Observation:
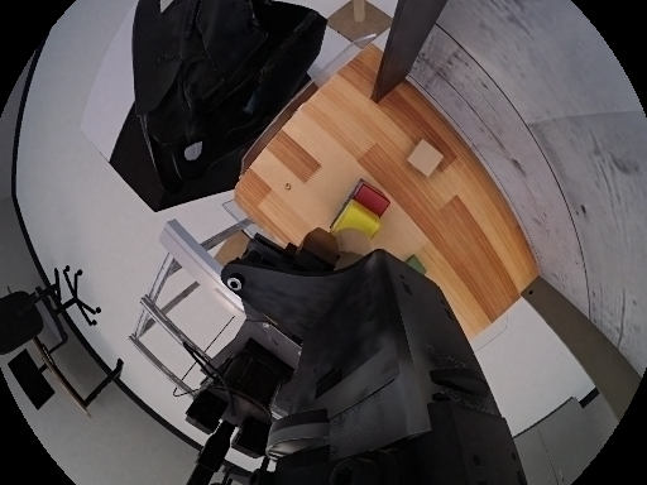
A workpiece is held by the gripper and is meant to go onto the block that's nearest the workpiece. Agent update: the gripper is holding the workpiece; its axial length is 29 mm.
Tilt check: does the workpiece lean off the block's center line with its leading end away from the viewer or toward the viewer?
toward

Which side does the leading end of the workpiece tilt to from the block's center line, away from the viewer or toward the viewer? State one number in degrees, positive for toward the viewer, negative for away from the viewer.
9

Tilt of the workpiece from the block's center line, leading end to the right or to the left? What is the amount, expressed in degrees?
2° left

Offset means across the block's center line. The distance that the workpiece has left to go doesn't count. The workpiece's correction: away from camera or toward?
Toward the camera.

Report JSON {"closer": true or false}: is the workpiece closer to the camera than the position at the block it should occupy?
{"closer": false}

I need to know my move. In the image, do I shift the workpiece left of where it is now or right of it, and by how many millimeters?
Right of it, 2.3 mm

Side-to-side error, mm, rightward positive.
-2.3 mm

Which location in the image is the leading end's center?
[350, 248]

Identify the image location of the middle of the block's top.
[355, 229]

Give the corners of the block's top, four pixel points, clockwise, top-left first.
[350, 203], [382, 224], [360, 254], [330, 234]

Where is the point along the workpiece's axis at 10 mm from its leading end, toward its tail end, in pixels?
[349, 256]

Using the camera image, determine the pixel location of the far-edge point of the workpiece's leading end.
[347, 266]

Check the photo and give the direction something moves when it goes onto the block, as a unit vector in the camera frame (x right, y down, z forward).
[0.16, -0.32, 0.93]

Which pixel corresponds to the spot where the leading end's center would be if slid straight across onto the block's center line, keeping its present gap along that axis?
[354, 244]

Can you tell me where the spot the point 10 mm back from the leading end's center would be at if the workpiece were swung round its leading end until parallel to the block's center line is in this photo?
[349, 253]

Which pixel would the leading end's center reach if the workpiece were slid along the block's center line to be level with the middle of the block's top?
[352, 233]
